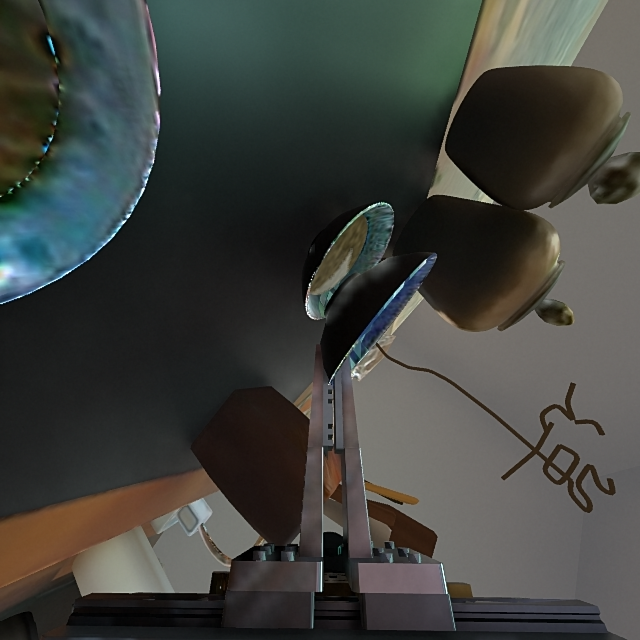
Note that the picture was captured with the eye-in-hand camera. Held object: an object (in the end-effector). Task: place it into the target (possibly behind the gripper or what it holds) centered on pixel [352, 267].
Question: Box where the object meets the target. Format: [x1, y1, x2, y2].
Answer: [110, 160, 450, 500]
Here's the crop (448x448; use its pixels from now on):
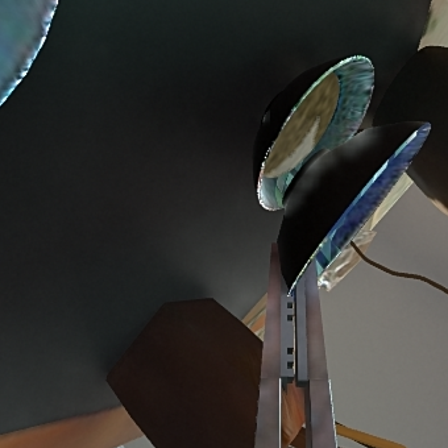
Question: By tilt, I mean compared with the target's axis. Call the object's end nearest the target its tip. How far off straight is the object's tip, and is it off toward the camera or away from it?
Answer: 4°, toward the camera
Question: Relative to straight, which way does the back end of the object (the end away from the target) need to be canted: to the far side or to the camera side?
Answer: Camera side
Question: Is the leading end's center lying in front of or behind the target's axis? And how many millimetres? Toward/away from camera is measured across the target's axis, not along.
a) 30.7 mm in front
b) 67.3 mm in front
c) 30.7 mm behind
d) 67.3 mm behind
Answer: a
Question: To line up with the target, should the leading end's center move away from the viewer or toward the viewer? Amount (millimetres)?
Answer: 30.7 mm away
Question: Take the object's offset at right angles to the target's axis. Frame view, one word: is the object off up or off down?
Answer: down
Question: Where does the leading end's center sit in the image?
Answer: x=305, y=178
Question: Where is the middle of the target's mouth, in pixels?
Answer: x=319, y=141
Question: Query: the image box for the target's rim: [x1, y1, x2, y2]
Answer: [261, 62, 372, 207]
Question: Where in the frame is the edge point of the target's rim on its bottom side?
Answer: x=272, y=207
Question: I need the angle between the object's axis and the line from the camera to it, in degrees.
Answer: 75
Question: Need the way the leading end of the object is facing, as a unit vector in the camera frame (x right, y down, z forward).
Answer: [-0.75, -0.61, 0.27]
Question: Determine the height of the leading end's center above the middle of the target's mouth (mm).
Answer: 16.3
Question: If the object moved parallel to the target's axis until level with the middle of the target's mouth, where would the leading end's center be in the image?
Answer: x=276, y=156
